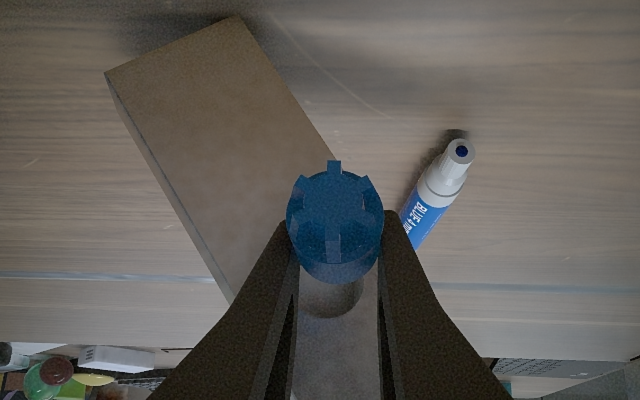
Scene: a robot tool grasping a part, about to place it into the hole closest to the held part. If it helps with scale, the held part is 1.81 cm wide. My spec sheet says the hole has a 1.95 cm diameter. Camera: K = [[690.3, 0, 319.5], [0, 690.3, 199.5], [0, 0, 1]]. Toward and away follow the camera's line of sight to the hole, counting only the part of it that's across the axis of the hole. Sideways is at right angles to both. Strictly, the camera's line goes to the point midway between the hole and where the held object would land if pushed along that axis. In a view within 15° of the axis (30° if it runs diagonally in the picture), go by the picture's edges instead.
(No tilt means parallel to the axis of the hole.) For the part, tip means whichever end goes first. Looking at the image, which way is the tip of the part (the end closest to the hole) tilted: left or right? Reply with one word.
right
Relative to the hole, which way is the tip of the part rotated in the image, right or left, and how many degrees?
Right, 7 degrees
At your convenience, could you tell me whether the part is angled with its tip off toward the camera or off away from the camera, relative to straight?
Away
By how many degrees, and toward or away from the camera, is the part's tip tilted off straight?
6 degrees, away from the camera.
